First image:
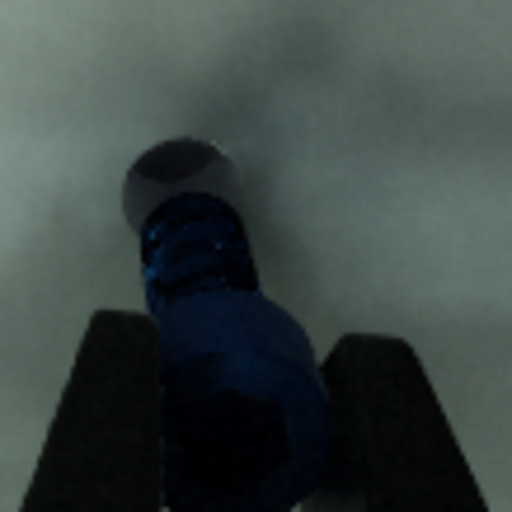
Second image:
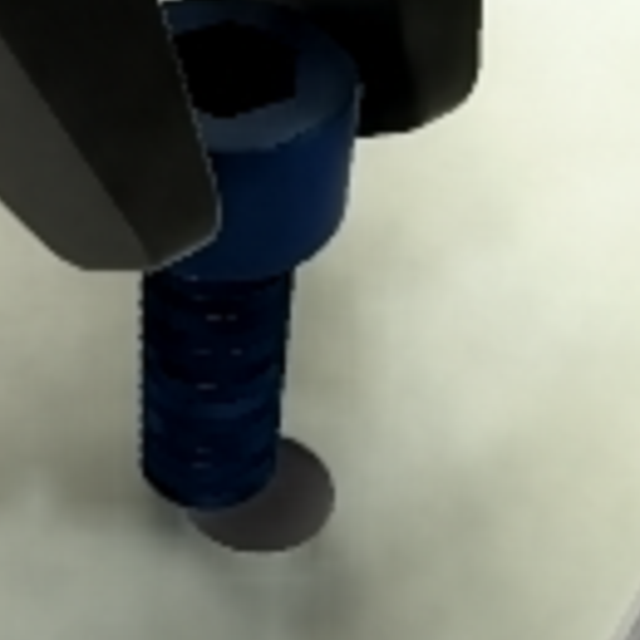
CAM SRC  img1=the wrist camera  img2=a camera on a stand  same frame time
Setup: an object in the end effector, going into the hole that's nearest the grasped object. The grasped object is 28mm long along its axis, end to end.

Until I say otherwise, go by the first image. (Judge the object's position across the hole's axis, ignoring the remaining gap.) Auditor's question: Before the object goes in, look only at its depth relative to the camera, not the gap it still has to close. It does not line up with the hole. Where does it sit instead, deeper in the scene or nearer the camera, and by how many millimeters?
Deeper in the scene, 3.4 mm

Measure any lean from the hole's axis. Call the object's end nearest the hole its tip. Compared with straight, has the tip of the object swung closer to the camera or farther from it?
closer

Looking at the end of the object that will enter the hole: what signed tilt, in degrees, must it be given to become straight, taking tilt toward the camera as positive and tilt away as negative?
-1.7°

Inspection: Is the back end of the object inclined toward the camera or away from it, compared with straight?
The back end is inclined 1.7° away from the camera.
